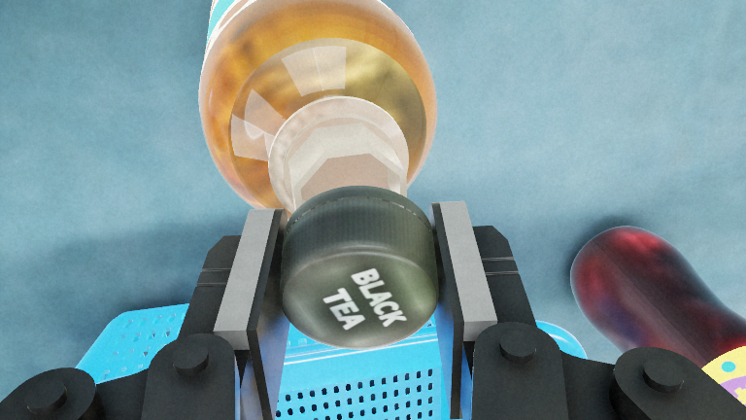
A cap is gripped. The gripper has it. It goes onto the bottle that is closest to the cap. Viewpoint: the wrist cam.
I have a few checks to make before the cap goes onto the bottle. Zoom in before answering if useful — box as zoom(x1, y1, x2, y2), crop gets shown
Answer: zoom(230, 120, 470, 360)
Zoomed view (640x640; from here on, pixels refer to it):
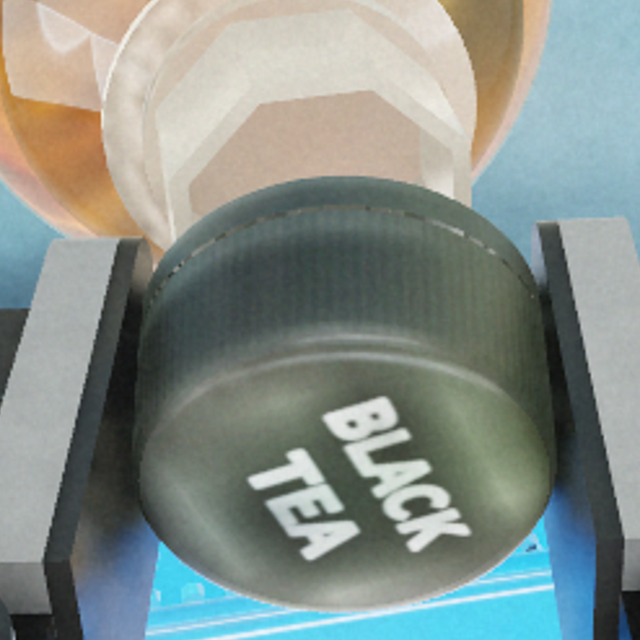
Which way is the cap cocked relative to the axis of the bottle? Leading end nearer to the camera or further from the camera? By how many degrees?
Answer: 11° nearer
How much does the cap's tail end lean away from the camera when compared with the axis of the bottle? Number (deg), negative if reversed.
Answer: 11
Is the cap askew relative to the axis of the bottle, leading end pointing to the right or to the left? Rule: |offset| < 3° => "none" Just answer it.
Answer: right
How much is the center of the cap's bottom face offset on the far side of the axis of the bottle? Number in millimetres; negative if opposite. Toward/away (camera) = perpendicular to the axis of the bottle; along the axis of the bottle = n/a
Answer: 6
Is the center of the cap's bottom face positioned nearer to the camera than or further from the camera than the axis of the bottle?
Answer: further
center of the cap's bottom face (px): [342, 326]
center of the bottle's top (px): [325, 216]
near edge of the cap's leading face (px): [282, 179]
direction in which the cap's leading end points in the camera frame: [-0.03, -0.67, 0.75]
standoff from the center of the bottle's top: 6 mm
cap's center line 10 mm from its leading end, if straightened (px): [366, 399]
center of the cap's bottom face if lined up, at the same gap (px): [338, 253]
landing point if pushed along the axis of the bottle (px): [329, 287]
